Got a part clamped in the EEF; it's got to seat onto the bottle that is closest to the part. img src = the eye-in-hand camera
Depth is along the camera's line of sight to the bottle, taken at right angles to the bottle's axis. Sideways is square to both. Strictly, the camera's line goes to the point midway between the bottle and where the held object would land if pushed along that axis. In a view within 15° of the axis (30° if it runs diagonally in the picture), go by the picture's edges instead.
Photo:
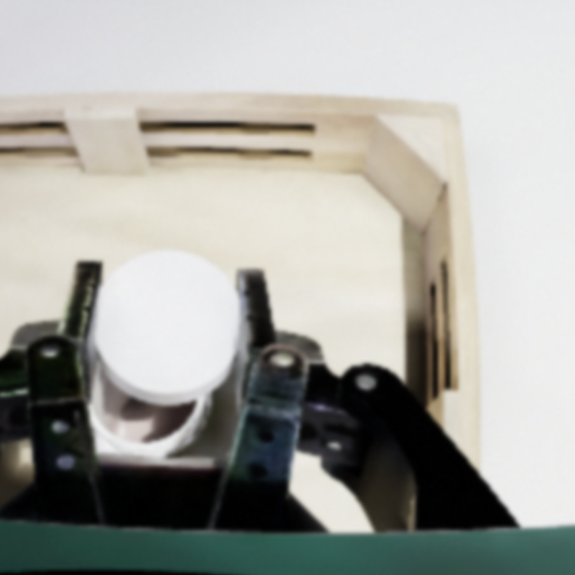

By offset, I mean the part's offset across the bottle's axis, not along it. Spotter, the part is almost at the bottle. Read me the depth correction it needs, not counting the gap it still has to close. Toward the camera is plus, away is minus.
+8.1 mm
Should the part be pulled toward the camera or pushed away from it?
pulled
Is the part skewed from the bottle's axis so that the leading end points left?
Yes
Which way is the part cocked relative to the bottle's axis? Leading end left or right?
Left
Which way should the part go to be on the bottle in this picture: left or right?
left
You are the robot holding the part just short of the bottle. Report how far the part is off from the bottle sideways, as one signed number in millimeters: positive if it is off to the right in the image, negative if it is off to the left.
+12.6 mm
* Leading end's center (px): [167, 332]
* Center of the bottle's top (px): [143, 387]
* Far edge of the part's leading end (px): [136, 271]
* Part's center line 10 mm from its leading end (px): [168, 320]
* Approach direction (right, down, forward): [0.16, 0.32, 0.93]
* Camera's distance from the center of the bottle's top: 20.1 cm
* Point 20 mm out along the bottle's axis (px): [131, 368]
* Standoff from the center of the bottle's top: 9.7 mm
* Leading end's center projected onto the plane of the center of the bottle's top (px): [171, 343]
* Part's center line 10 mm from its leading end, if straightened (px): [162, 320]
